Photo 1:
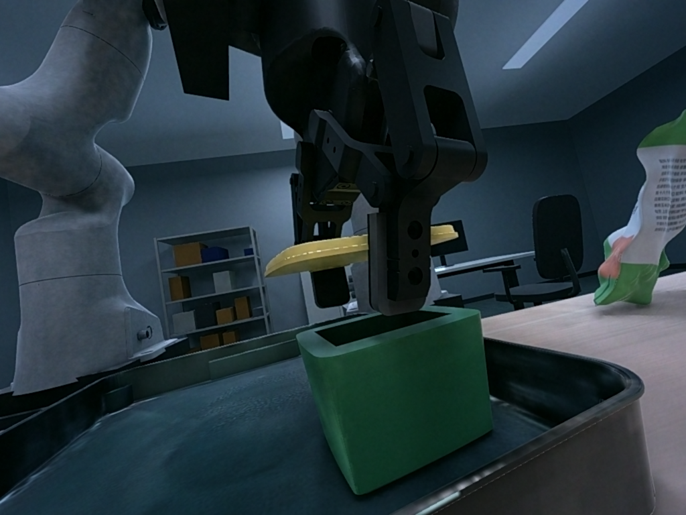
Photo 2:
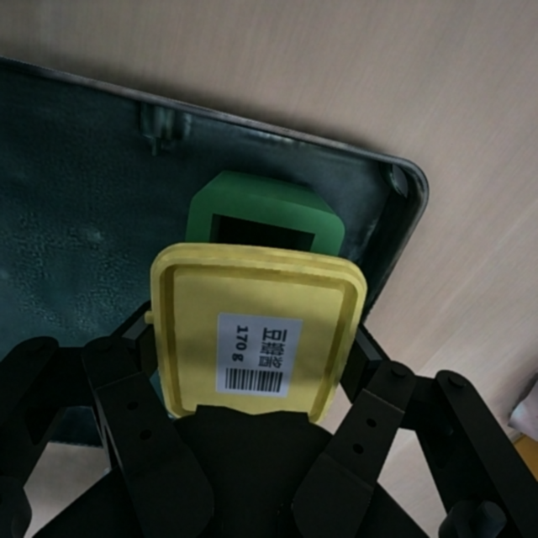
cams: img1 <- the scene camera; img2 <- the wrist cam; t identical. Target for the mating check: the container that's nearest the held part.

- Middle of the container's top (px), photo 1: [378, 323]
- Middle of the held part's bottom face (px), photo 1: [354, 261]
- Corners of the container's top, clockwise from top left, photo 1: [292, 333], [412, 303], [495, 310], [311, 363]
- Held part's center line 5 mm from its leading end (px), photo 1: [352, 251]
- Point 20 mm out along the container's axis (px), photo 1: [371, 286]
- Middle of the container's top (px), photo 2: [255, 282]
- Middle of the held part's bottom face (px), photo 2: [249, 345]
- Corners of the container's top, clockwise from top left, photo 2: [192, 178], [357, 217], [299, 355], [173, 333]
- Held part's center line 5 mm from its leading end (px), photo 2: [248, 355]
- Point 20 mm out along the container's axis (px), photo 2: [253, 308]
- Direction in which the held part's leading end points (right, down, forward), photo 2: [0.01, -0.52, 0.85]
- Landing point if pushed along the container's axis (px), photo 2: [252, 293]
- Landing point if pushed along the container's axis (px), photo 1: [367, 326]
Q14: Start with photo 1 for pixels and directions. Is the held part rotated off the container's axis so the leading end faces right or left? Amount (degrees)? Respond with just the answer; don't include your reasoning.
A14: 0°
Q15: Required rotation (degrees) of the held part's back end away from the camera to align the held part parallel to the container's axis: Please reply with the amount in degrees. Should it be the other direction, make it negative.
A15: 0
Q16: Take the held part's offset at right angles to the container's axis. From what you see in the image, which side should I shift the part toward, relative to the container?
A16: The right
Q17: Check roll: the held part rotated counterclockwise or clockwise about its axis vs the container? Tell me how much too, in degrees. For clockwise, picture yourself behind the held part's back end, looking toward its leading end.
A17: 8° counterclockwise
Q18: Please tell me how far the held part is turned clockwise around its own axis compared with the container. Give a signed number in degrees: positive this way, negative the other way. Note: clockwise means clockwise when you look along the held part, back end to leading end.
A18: -8
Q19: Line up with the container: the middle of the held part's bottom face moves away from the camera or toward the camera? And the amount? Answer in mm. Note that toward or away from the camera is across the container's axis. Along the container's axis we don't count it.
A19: 3 mm away
